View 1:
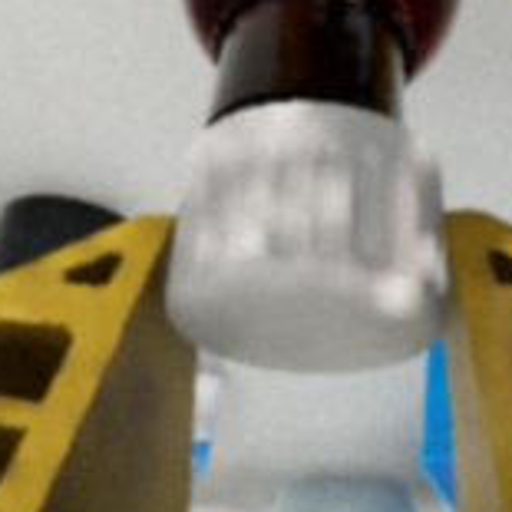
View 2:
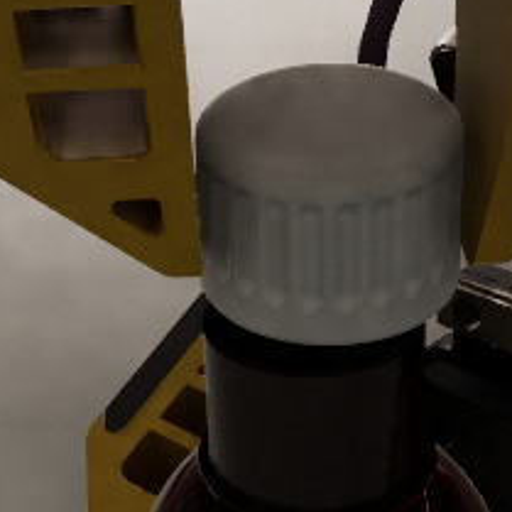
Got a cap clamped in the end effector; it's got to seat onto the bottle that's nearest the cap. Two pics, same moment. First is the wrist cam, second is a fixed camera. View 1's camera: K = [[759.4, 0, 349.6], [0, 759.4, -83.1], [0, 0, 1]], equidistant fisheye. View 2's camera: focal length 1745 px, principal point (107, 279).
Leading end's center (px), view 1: (314, 178)
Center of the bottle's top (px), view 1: (302, 161)
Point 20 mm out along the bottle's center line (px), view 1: (288, 301)
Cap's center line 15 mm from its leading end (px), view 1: (307, 294)
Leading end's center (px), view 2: (328, 269)
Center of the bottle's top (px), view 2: (313, 318)
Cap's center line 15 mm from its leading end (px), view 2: (328, 157)
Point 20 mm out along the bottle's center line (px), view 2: (309, 161)
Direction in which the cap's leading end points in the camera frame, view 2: [0.07, 0.83, 0.56]
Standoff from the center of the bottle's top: 4.8 mm
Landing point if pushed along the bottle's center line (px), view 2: (328, 306)
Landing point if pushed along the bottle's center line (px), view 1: (317, 147)

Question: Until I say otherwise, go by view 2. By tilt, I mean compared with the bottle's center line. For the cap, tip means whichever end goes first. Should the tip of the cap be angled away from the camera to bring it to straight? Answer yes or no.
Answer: no

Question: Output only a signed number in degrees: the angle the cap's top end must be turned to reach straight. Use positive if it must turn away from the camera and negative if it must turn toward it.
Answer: 5

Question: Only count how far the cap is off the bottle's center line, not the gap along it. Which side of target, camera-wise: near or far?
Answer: Far.

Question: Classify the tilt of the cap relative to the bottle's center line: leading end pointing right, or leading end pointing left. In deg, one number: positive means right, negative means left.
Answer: -1

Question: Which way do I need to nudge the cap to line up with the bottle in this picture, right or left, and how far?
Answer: Left, 1.8 mm
